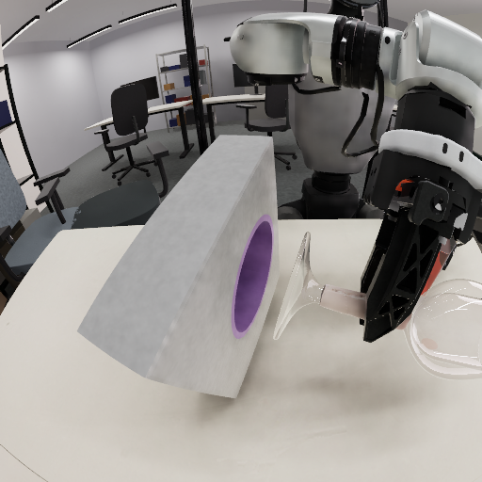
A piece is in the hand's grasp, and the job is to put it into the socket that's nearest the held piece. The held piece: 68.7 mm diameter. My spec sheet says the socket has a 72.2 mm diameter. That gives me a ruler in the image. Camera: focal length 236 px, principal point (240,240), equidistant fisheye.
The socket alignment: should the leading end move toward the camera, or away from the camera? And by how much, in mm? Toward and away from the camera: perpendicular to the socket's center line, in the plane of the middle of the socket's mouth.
Can't tell exactly from this view: probably between 9 mm toward and 3 mm away. I'd look again from closer, or from another side.
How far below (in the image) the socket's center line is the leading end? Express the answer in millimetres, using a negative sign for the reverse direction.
0
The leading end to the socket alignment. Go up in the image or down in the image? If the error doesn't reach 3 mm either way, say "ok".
ok
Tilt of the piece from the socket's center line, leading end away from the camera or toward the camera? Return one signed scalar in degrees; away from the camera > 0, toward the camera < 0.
-2
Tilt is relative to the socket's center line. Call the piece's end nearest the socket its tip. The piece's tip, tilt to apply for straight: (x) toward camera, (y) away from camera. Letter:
y
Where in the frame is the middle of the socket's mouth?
(256,277)
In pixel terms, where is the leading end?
(291,285)
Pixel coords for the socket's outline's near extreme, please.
(240,273)
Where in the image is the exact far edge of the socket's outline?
(267,279)
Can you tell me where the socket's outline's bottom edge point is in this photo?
(243,331)
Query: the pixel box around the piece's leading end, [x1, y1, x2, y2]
[272, 231, 306, 339]
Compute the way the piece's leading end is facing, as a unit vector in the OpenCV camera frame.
[-0.92, -0.26, 0.31]
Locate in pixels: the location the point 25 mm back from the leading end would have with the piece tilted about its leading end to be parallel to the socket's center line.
(331,294)
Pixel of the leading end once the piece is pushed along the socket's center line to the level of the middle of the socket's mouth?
(256,277)
